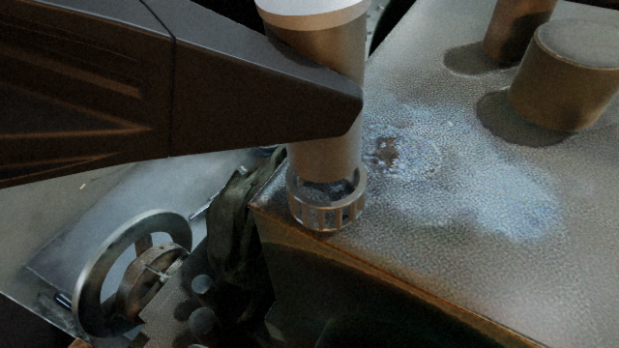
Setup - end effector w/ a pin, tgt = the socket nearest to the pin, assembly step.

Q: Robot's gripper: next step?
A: Swing the pin's rear end 2° right, pivoting on its lower end. Shift the pin 0.5 mm right and 2.5 mm away from the camera. Then slide it straight in.
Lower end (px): (324, 155)
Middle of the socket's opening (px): (326, 174)
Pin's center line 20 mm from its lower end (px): (320, 98)
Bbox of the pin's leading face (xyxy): [288, 130, 360, 184]
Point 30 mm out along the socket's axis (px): (326, 93)
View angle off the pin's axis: 42°
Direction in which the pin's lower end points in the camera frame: [0.08, 0.63, 0.77]
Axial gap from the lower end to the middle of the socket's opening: 10.9 mm
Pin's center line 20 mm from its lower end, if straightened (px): (323, 97)
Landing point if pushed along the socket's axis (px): (324, 181)
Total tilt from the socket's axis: 3°
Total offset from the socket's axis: 2.5 mm
